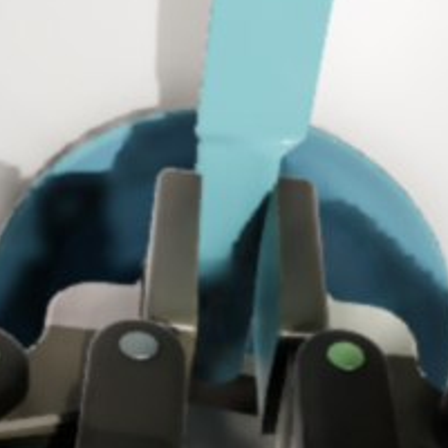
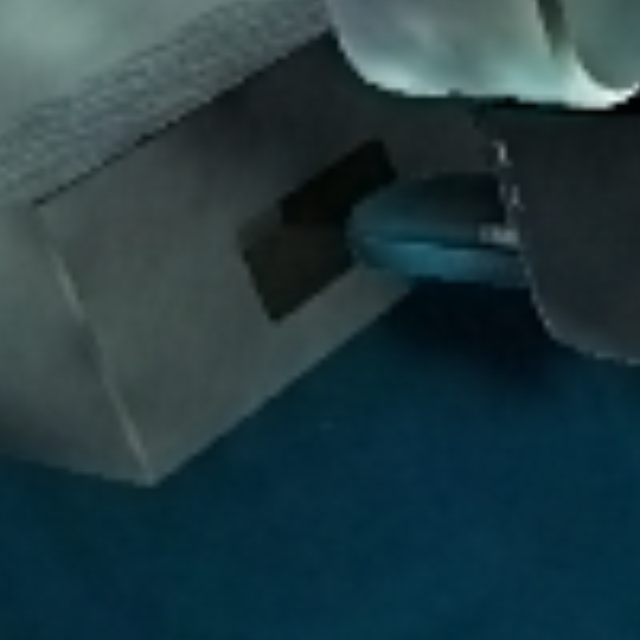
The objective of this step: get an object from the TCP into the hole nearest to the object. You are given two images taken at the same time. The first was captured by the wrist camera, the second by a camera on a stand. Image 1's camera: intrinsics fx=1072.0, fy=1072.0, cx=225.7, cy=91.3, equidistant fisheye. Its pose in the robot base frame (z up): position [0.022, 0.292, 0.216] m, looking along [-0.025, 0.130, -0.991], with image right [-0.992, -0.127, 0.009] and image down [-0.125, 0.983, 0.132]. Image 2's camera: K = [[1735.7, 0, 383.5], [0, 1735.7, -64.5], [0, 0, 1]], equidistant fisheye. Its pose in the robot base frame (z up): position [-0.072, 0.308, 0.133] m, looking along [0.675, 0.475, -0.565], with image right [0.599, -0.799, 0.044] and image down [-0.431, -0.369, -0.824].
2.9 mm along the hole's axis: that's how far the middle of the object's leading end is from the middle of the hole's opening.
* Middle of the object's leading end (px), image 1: [205, 377]
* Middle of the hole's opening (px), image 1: [215, 388]
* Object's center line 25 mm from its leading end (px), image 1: [220, 281]
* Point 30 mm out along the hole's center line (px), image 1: [234, 286]
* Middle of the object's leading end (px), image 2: [367, 214]
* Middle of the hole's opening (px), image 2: [327, 227]
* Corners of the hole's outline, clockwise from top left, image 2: [232, 231], [380, 132], [413, 223], [271, 327]
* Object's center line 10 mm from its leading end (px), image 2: [458, 223]
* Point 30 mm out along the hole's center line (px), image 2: [607, 224]
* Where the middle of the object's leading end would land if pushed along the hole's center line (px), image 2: [343, 214]
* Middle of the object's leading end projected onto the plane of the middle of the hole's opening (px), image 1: [204, 386]

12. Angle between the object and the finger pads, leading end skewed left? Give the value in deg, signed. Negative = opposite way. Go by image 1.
-1

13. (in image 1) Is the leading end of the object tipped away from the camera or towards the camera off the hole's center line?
Towards

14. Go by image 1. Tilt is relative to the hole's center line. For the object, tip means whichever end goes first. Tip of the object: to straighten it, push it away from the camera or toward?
Away

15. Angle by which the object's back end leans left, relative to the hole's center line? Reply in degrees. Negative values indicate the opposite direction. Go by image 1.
1

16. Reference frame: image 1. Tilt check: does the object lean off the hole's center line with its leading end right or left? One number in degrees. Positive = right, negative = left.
1

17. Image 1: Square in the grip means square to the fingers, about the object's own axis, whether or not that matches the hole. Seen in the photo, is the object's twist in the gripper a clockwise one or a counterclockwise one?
It's a clockwise twist.

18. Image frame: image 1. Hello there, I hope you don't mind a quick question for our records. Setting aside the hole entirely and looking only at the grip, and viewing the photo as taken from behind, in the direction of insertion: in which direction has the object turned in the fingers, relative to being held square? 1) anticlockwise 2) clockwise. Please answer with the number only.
2
